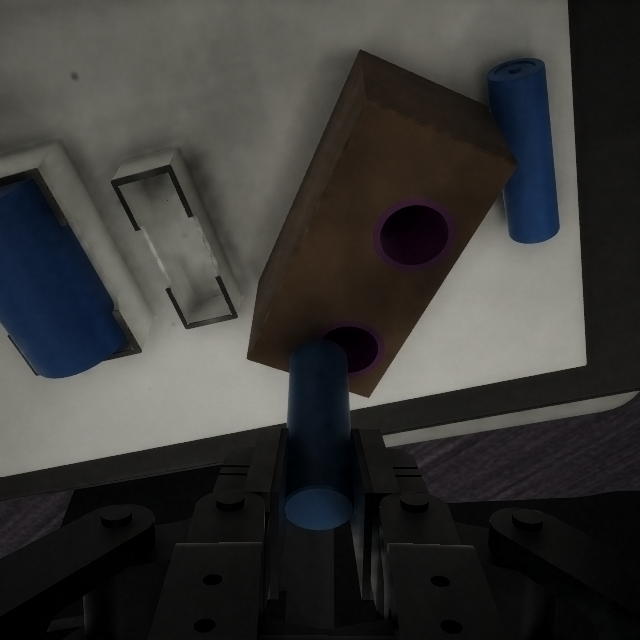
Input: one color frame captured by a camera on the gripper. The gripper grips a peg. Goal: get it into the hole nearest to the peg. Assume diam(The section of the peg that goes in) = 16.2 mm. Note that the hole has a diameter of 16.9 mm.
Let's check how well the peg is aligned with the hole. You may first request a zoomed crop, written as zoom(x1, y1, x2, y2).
zoom(220, 300, 470, 550)
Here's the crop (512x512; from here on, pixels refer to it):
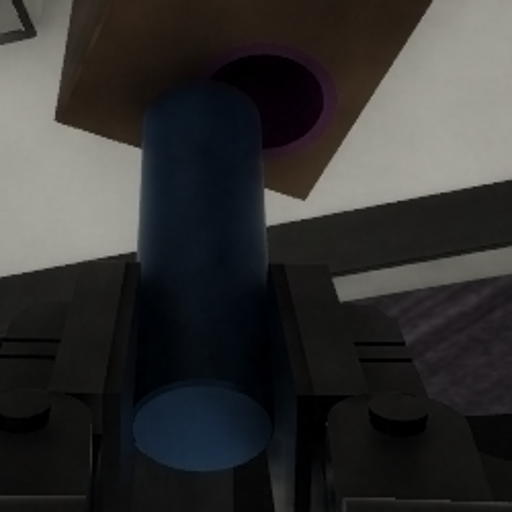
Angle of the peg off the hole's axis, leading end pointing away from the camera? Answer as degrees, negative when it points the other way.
-1
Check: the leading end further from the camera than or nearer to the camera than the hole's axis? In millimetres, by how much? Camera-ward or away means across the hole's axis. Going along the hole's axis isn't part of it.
further, 2 mm
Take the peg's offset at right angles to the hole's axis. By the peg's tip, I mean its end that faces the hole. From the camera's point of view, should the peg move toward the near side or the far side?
Toward the near side.
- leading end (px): [202, 122]
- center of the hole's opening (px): [262, 102]
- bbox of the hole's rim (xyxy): [201, 54, 323, 149]
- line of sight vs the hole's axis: 40 degrees
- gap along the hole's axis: 2 mm
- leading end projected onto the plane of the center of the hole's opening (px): [202, 112]
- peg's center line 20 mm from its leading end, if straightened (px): [199, 226]
